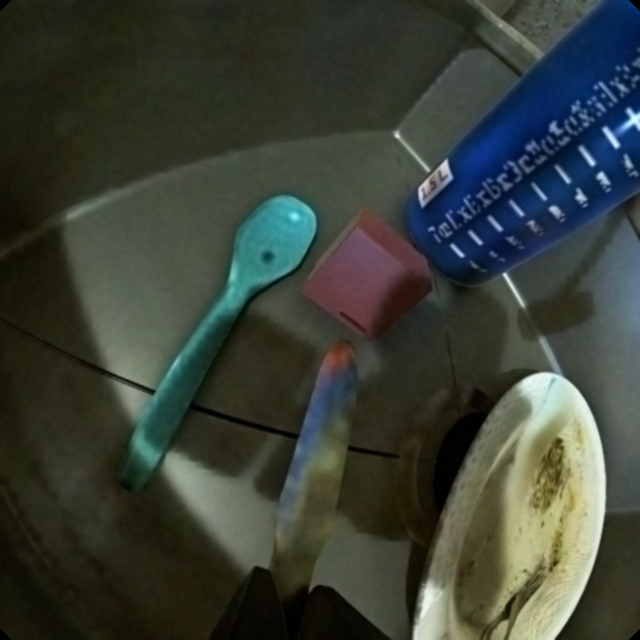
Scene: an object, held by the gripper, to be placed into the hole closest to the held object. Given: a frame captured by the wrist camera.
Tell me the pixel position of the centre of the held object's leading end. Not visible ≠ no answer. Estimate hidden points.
(347, 344)
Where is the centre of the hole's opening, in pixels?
(353, 322)
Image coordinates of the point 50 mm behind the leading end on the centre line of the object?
(323, 443)
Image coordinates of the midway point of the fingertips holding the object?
(278, 588)
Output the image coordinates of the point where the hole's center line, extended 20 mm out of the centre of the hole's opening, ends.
(346, 350)
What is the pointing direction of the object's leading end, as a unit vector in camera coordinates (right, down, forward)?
[0.21, -0.57, 0.79]
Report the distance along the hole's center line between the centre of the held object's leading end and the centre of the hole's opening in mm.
12.7 mm
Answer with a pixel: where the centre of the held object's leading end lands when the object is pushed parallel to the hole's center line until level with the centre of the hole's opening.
(351, 326)
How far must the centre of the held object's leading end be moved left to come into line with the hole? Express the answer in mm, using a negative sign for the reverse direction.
-0.2
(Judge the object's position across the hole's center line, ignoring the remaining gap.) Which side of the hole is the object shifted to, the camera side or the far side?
The far side, 2.8 mm.
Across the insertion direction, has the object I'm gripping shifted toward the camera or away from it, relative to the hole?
It has shifted away from the camera.
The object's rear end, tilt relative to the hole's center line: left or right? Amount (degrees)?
right, 0.8°
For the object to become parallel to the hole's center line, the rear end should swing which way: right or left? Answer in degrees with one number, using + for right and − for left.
-0.8
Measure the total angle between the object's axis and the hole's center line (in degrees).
0.8°
